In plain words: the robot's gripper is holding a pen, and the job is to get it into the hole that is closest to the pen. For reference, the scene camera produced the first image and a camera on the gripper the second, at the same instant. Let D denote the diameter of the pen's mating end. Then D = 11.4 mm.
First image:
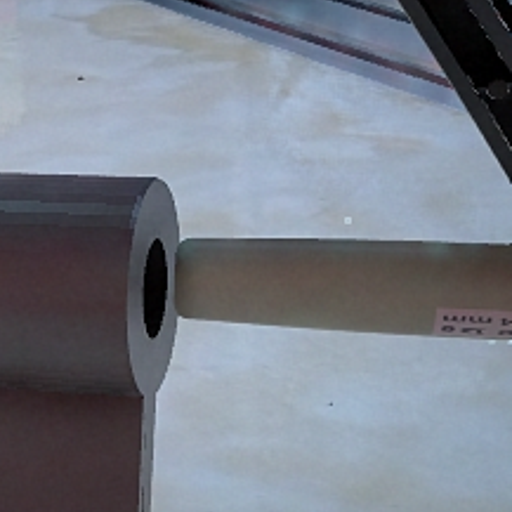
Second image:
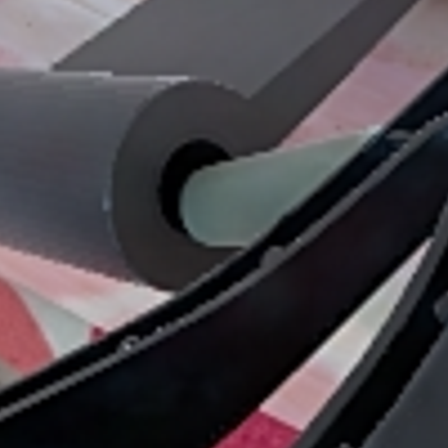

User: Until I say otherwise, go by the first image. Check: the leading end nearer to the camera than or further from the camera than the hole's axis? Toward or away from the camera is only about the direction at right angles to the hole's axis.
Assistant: nearer
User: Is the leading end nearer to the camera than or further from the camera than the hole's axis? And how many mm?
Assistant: 1.5 mm nearer
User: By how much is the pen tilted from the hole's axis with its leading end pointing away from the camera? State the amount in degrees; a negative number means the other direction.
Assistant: -13
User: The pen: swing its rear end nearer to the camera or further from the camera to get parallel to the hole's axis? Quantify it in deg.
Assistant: 13 degrees nearer
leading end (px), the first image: x=174, y=277
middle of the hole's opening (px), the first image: x=155, y=288
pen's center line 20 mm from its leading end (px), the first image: x=343, y=285
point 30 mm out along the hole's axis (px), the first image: x=406, y=301
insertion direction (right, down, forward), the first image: [-0.93, -0.05, 0.36]
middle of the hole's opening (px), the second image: x=198, y=188
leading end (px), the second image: x=209, y=207
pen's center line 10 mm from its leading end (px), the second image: x=255, y=201
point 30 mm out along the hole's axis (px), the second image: x=377, y=213
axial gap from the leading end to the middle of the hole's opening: 2.7 mm
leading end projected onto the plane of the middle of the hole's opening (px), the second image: x=195, y=204
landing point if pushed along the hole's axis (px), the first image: x=152, y=276
